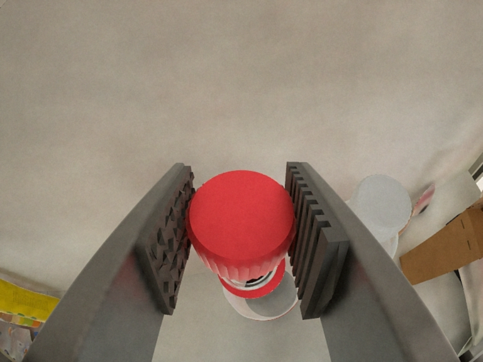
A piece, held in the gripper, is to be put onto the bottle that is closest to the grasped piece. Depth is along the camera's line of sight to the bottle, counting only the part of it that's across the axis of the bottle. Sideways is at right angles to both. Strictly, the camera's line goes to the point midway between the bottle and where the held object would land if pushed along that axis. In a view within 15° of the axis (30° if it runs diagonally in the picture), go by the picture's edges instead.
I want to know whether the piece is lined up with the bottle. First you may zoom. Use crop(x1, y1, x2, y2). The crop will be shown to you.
crop(160, 190, 330, 360)
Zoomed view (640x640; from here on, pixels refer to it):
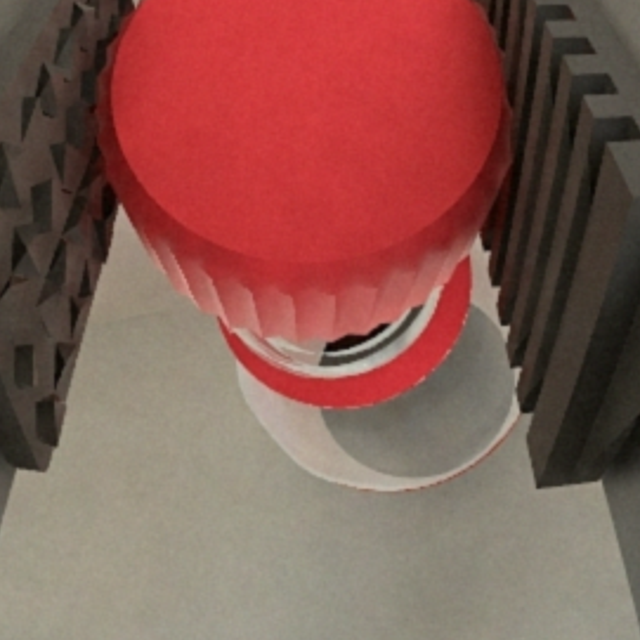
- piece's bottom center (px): [307, 173]
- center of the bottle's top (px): [320, 251]
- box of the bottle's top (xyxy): [207, 144, 437, 365]
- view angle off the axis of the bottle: 17°
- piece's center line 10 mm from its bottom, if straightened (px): [283, 128]
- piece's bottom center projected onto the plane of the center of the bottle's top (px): [341, 233]
